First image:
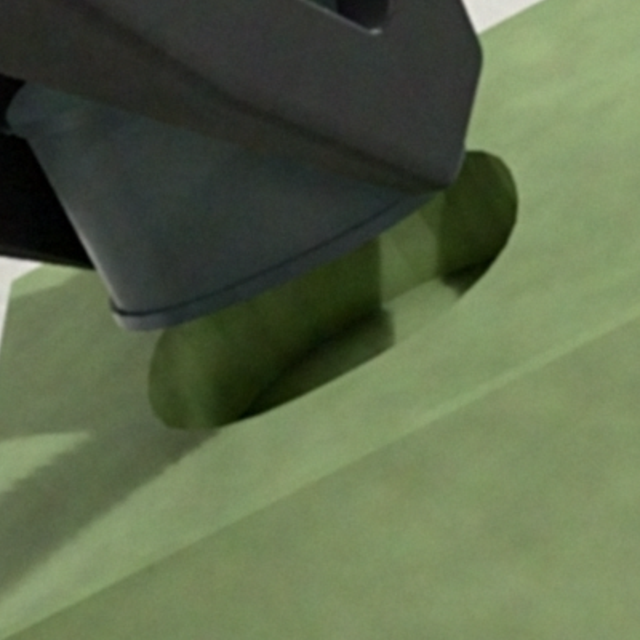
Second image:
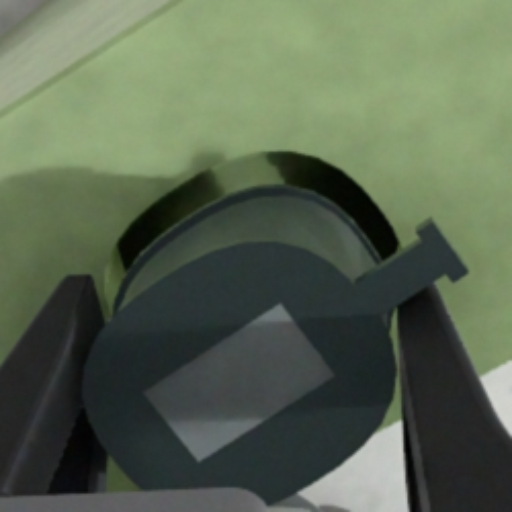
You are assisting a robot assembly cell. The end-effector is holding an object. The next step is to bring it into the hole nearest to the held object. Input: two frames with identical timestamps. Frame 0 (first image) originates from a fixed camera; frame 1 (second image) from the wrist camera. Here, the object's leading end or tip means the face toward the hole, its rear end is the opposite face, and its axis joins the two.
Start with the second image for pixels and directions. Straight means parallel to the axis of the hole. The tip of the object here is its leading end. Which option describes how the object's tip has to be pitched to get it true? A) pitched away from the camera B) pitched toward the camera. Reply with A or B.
B
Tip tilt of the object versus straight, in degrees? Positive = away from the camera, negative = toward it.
+9°
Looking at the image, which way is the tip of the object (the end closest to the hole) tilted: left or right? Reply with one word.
right
